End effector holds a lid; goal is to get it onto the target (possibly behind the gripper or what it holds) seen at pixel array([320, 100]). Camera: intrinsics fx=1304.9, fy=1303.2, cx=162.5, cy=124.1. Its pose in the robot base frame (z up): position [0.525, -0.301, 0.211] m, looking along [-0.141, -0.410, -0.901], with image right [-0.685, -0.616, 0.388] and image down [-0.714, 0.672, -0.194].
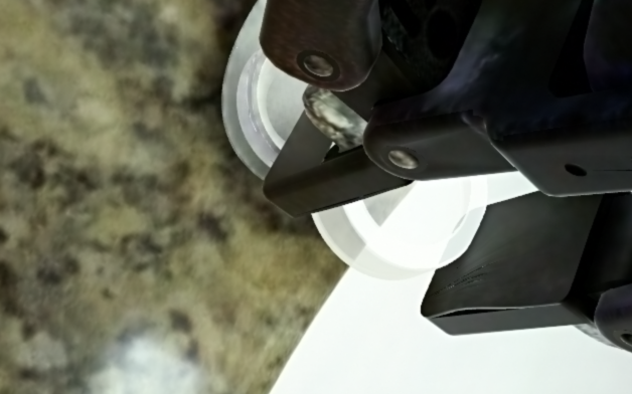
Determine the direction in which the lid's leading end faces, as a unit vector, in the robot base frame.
[0.00, 0.01, -1.00]

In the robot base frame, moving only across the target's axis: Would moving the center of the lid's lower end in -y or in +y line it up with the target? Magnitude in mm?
7 mm -y

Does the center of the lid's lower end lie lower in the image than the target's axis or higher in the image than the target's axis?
lower

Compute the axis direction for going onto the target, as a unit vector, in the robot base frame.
[0.00, 0.00, -1.00]

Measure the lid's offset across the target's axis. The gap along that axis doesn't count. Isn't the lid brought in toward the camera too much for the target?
No

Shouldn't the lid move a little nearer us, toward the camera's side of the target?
Yes

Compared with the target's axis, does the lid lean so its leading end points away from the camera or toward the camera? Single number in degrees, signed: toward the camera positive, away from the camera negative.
0.7

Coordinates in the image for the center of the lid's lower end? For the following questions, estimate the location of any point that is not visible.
[385, 187]

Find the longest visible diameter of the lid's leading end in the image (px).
186

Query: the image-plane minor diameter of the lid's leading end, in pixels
154

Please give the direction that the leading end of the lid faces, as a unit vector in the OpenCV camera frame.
[-0.40, 0.20, 0.90]

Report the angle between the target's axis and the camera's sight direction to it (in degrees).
32.4

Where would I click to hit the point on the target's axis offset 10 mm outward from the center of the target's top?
[349, 88]

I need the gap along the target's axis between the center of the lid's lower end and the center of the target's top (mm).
7

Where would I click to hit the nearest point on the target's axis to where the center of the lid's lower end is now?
[341, 91]

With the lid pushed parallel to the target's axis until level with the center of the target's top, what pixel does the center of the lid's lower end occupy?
[362, 194]
